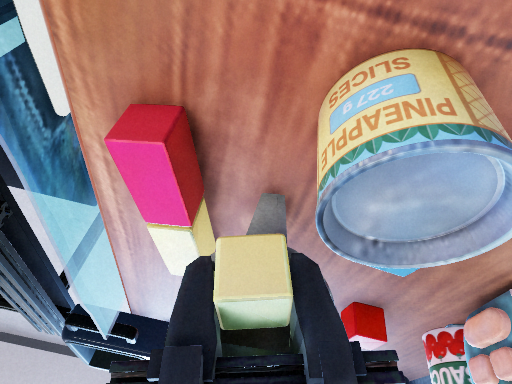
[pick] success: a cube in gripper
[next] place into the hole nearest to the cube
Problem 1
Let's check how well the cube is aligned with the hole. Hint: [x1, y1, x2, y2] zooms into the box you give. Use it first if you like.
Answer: [190, 214, 360, 384]
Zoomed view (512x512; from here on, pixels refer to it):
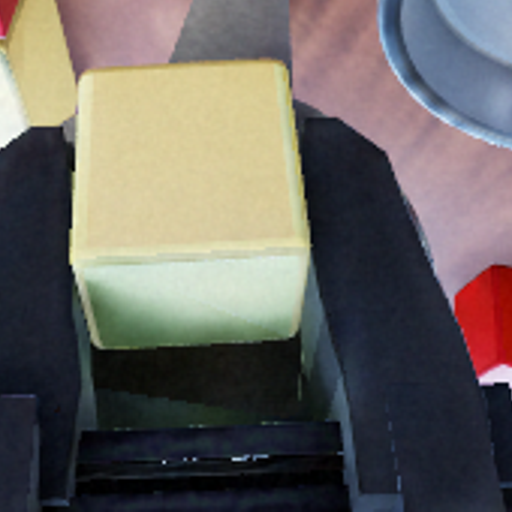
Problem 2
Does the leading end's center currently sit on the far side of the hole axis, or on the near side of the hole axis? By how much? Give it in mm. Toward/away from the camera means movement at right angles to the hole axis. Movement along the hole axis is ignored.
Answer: Far side, 4.6 mm
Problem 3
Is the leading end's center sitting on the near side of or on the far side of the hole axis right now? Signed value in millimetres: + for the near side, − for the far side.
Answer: -4.6
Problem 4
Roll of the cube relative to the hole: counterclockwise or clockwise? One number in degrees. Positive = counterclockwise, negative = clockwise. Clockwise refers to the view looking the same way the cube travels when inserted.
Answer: 12
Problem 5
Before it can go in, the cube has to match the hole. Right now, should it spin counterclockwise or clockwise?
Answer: clockwise
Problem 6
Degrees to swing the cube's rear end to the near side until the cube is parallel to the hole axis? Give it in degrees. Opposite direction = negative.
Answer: 1
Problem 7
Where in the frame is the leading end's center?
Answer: [191, 250]
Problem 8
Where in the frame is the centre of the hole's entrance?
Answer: [194, 281]
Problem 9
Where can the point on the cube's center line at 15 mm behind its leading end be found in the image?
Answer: [188, 202]
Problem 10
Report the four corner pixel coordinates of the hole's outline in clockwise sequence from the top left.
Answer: [109, 167], [316, 193], [298, 420], [56, 381]
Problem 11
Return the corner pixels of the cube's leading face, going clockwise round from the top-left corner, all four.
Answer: [99, 169], [277, 160], [298, 342], [93, 353]
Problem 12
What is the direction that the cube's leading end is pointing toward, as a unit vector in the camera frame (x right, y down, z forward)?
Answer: [0.02, 0.69, 0.72]
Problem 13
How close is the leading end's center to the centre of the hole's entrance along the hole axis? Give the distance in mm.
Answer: 0.8 mm
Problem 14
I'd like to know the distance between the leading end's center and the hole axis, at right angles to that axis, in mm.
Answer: 4.6 mm
